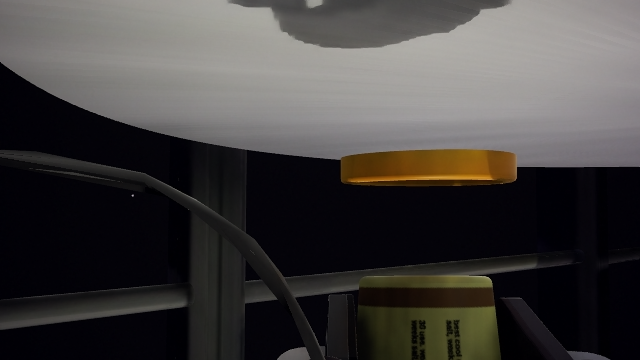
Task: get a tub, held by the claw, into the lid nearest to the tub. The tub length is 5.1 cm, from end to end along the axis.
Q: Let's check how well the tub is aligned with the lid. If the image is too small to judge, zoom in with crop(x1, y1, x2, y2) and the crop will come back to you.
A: crop(330, 100, 590, 360)
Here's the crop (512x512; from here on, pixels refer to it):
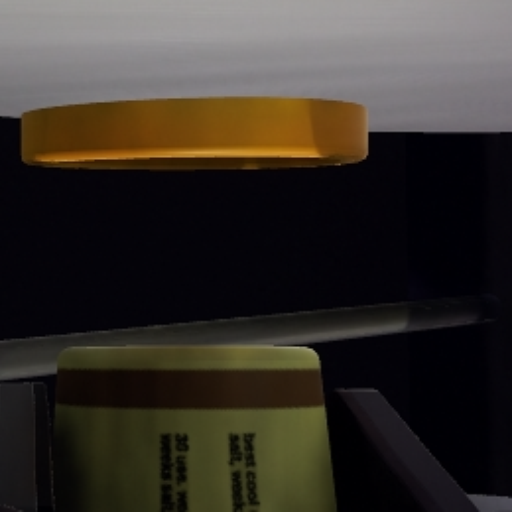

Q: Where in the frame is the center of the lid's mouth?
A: (189, 162)

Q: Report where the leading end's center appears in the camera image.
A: (185, 346)

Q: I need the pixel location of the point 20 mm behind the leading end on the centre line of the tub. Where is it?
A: (190, 487)

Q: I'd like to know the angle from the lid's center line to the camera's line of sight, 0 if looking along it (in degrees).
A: 87 degrees

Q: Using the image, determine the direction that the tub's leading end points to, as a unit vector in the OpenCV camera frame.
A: [0.00, -0.98, 0.18]

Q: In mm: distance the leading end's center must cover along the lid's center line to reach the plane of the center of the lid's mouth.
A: 27 mm

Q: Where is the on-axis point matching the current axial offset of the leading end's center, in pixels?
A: (190, 345)

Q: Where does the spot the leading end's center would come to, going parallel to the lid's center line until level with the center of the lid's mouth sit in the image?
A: (184, 161)

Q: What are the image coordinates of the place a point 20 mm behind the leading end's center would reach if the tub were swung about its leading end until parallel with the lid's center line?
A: (185, 484)

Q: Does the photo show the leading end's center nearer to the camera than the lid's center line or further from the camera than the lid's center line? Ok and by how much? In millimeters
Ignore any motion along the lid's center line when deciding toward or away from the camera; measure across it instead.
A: Can't tell exactly from this view: somewhere between 19 mm nearer and 8 mm further. I'd look again from closer, or from another side.

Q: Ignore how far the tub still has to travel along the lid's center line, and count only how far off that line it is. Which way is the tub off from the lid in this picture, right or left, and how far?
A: Left, 1 mm

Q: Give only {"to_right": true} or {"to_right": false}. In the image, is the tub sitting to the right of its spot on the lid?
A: {"to_right": false}

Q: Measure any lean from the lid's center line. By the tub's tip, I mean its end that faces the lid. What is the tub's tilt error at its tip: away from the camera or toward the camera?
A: The tip is off by 7° away from the camera.

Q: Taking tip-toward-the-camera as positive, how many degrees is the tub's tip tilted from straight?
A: -7 degrees

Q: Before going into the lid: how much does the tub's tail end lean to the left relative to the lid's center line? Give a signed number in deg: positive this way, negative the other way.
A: -2

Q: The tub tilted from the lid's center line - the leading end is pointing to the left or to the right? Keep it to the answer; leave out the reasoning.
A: Left
